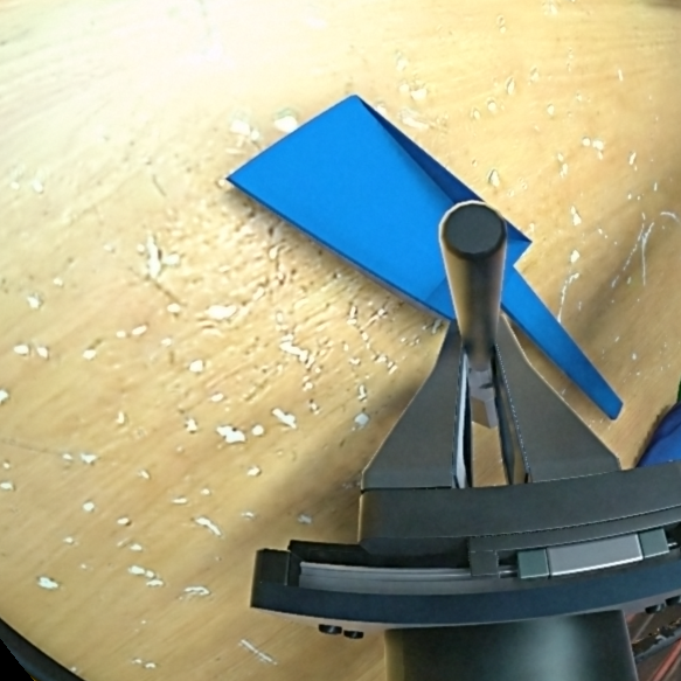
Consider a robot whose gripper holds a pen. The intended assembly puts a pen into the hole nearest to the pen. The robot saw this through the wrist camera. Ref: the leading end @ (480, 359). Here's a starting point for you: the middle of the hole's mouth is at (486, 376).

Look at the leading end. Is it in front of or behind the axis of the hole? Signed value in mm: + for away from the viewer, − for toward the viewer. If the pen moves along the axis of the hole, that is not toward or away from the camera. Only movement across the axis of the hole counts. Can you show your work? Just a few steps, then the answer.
Leading end at (480, 359), hole at (486, 376)
Gap along the axis ≈ 9.3 mm
Pushed straight in, it lands at (483, 374)
Its miss has a component of 1.5 px away from the viewer
Scale that way ≈ 1.67 px/mm
Offset = 1.5 / 1.67 = 0.9 mm
=> +0.9
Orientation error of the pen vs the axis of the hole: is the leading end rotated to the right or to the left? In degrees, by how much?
left, 1°
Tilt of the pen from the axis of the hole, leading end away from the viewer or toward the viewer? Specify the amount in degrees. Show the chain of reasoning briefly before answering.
If it were straight, the pen would be seen about 47° from end-on
It's seen about 10° from end-on
Its rear end leans 47 - 10 = 37° toward the viewer, so its leading end points away from the viewer
=> away, 37°
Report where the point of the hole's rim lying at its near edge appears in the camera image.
(488, 388)
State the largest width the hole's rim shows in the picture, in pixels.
35 px
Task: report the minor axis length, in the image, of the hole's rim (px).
24 px
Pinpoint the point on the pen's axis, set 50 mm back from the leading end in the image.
(478, 331)
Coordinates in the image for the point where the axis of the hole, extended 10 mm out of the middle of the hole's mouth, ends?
(482, 359)
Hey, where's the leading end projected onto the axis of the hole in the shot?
(482, 360)
